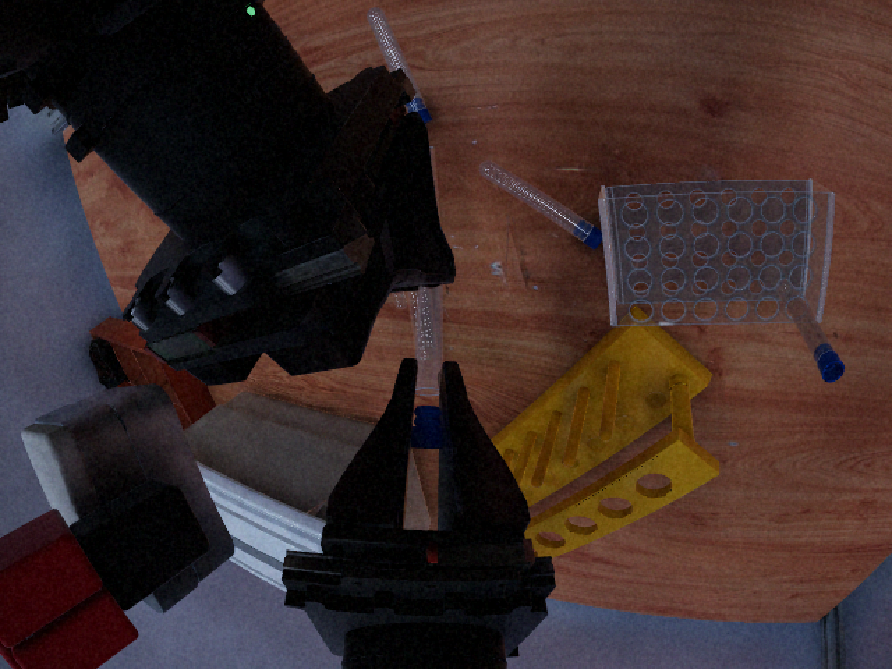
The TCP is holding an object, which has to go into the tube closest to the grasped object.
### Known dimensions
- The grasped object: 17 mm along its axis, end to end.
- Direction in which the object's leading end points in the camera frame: [0.02, -0.96, 0.29]
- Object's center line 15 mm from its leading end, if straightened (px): (427, 443)

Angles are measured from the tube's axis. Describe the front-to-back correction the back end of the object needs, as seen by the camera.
Leaning toward the camera

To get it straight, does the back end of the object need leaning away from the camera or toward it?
Toward the camera
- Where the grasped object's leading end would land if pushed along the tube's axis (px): (428, 391)
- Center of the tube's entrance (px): (427, 392)
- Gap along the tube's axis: 7 mm
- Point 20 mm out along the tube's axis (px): (426, 440)
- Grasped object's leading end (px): (427, 407)
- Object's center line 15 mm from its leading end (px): (426, 443)
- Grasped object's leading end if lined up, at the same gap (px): (427, 408)
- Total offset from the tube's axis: 2 mm
